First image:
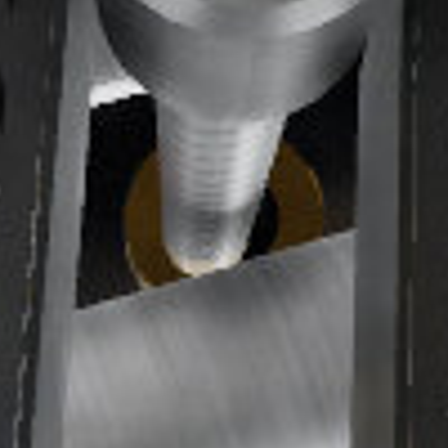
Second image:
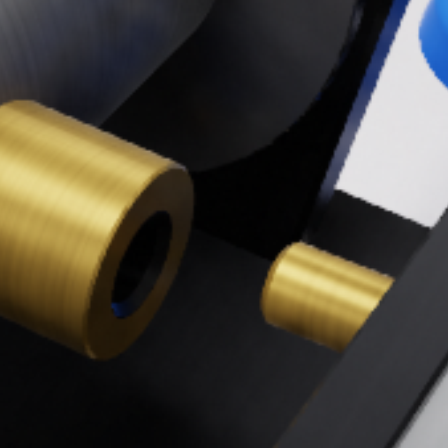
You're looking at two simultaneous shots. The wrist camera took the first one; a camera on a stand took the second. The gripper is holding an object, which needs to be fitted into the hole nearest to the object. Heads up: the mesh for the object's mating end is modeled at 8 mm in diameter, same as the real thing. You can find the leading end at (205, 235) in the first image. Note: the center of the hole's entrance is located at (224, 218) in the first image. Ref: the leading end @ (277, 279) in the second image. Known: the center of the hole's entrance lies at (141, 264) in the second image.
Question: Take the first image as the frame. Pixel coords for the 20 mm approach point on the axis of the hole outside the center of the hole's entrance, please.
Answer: (228, 189)

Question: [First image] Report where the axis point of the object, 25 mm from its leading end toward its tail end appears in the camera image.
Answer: (208, 211)

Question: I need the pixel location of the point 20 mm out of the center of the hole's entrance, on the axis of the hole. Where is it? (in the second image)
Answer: (331, 351)

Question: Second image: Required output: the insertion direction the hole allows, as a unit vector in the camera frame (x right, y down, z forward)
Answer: [-0.87, -0.43, 0.24]

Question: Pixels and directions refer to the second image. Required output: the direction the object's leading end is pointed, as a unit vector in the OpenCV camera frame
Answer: [-0.89, -0.39, 0.26]

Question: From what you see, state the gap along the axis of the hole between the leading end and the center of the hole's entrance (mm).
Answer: 12.6

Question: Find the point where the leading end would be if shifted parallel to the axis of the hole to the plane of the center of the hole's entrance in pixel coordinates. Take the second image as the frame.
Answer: (159, 226)

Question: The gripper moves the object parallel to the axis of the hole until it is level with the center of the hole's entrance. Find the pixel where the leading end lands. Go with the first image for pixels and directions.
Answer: (203, 252)

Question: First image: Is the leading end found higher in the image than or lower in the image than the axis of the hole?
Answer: lower

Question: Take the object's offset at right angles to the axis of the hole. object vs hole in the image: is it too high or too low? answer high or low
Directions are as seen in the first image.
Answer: low

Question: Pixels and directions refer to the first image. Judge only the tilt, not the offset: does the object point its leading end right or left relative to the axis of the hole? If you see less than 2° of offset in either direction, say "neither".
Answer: neither

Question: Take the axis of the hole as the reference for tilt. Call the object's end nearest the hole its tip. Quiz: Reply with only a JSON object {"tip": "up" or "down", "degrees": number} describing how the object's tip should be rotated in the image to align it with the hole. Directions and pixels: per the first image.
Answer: {"tip": "down", "degrees": 3}

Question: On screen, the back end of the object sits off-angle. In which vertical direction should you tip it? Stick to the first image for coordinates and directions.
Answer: Up

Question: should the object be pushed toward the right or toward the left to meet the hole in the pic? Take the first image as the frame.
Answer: toward the right

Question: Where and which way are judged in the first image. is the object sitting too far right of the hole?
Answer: no
